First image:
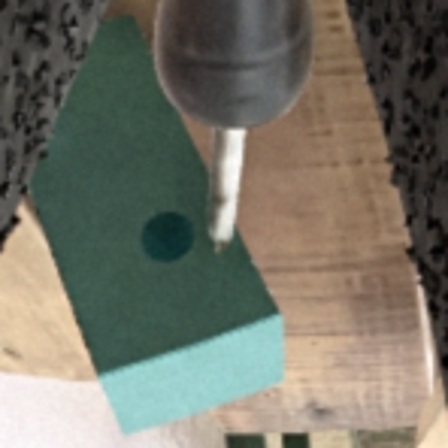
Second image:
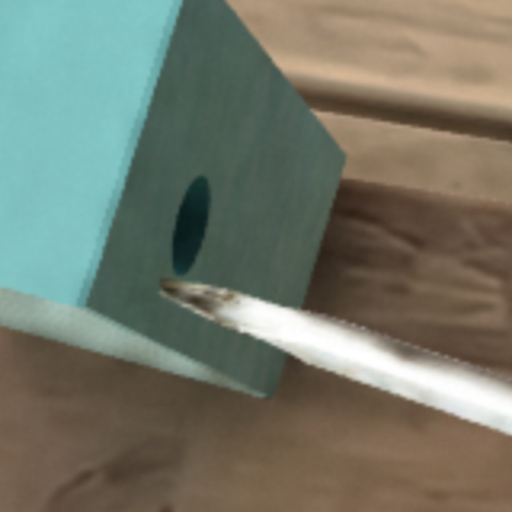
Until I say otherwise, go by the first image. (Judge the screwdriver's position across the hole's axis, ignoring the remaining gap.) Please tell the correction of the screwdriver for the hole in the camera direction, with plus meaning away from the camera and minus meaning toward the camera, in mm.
+5 mm
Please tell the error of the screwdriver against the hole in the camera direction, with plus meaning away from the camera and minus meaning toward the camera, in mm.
-5 mm
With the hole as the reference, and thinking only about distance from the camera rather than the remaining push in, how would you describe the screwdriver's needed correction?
Further from the camera
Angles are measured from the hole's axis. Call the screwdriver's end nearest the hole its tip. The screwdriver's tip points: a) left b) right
a
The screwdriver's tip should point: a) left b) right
b
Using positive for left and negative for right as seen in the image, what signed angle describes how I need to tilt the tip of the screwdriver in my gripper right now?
-5°
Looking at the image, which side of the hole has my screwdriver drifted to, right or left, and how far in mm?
Right, 8 mm
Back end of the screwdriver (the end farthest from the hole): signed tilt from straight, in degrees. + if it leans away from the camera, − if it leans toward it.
-2°
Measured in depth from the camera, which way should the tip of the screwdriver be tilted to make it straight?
Toward the camera
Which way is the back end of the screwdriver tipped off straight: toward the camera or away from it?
The back end is tipped toward the camera.
